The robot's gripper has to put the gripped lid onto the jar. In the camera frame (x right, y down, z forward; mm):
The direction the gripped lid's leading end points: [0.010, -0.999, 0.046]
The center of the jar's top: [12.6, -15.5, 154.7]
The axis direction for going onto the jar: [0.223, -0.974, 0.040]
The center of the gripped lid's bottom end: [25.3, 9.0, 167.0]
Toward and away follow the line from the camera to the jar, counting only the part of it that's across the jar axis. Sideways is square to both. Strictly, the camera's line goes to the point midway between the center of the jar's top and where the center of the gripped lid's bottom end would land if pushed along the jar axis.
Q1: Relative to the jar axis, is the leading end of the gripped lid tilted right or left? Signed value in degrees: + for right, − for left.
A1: -12
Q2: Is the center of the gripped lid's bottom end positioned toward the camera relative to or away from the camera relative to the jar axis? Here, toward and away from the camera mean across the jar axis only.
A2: Away
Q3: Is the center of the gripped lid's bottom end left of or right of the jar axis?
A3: Right
